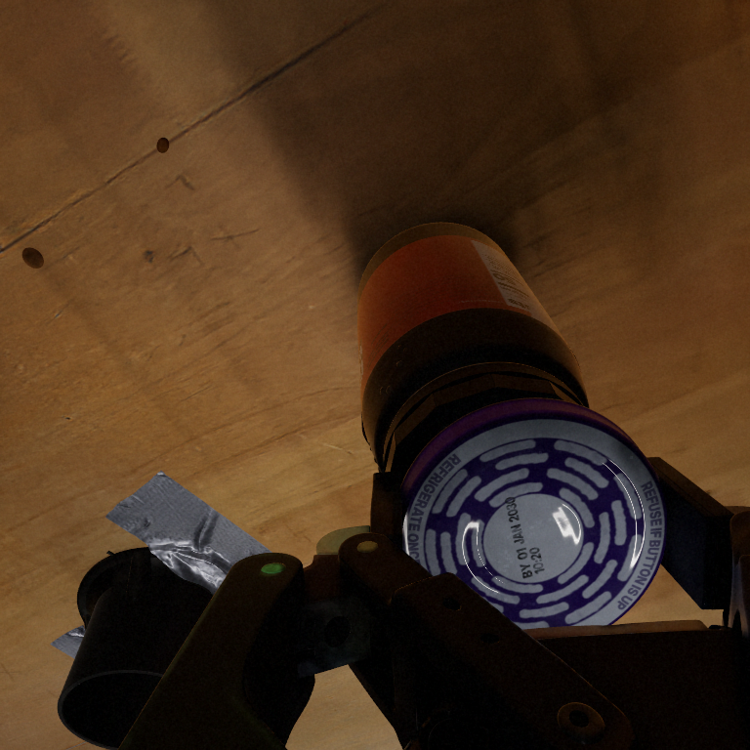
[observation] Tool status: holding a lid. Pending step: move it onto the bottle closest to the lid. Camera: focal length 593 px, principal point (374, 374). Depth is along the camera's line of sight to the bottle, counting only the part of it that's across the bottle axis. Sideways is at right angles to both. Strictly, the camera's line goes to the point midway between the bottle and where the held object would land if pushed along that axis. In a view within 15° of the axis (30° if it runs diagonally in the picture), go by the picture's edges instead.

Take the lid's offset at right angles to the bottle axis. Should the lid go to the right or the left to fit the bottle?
It should go to the left.
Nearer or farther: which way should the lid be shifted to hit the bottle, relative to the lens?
Nearer
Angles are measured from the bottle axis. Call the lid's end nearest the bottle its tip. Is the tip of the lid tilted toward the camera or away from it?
away
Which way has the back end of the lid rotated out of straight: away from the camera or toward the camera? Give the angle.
Toward the camera, 14.3°
